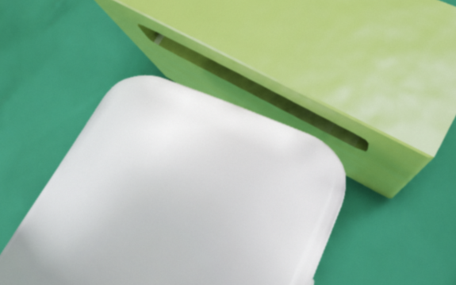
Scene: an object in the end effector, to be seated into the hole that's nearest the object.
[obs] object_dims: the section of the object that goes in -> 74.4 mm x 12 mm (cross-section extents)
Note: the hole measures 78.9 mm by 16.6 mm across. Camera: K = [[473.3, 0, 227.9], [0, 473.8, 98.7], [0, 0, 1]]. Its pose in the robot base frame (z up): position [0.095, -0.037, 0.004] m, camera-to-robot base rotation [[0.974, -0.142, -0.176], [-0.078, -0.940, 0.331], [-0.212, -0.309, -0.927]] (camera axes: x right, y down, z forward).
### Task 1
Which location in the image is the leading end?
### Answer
[233, 109]
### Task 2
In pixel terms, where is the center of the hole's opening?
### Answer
[244, 83]
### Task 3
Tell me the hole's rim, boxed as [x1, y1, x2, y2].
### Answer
[138, 26, 368, 150]
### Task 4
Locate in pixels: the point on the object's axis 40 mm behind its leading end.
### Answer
[165, 238]
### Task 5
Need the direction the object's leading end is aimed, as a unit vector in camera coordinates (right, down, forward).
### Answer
[0.44, -0.82, 0.37]
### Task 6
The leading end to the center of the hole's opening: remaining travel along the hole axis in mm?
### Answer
8.8 mm
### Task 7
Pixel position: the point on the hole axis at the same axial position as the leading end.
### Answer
[229, 108]
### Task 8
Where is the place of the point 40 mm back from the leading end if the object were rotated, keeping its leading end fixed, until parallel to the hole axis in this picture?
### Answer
[158, 233]
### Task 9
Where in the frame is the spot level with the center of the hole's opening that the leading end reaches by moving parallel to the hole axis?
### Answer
[249, 83]
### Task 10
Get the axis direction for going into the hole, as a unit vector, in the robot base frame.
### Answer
[0.59, 0.81, 0.00]
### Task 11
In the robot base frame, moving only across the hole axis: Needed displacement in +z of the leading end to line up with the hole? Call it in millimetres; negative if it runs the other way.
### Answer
-2.7
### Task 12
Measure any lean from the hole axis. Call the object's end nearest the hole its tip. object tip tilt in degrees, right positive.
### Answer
-3
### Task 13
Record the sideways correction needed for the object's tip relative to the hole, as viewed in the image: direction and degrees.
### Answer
Right, 3°
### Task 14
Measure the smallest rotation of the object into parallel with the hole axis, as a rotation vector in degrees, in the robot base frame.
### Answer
[9, -6, -7]
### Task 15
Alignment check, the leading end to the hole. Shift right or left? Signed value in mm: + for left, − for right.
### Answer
1.2
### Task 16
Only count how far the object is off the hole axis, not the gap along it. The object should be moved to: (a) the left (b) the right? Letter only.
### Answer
a
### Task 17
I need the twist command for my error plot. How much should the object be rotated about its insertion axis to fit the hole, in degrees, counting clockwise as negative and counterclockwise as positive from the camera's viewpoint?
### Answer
-2°
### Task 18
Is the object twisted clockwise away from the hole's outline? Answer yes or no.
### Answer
No
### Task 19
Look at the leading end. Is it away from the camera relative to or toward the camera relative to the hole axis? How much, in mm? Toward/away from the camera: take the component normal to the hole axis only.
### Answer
Toward, 3.2 mm
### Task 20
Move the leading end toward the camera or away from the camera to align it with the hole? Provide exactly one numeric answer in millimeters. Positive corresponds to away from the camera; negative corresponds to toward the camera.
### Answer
3.2
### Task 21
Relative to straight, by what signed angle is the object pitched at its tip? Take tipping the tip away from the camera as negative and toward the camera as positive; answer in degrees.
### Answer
-12°
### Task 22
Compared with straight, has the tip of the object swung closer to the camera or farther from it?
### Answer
farther
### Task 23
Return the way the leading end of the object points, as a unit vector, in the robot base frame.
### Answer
[0.48, 0.86, -0.18]
